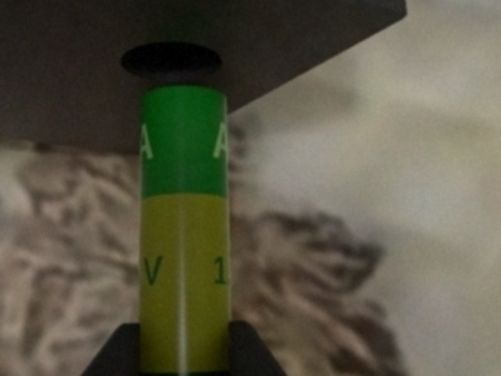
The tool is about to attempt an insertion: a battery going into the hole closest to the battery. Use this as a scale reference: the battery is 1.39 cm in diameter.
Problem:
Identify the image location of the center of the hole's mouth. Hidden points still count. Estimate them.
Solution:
x=171, y=62
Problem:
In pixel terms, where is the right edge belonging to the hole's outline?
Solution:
x=222, y=62
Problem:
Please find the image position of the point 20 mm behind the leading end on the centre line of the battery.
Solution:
x=184, y=212
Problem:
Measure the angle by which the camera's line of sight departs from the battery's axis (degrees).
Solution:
71
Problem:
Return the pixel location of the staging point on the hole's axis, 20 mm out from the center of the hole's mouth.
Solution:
x=171, y=189
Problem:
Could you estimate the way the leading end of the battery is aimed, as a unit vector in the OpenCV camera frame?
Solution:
[-0.02, -0.95, 0.31]
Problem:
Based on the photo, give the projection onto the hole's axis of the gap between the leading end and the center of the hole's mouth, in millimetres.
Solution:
1.7
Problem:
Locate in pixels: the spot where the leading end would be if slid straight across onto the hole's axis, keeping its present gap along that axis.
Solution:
x=171, y=73
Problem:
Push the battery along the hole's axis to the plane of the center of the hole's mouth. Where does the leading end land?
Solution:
x=183, y=82
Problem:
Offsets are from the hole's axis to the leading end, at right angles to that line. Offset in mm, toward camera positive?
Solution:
-8.1 mm
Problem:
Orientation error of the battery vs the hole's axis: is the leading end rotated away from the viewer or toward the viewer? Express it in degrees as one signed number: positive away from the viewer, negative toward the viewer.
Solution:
-2
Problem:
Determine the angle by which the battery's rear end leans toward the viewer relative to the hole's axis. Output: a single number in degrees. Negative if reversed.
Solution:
-2
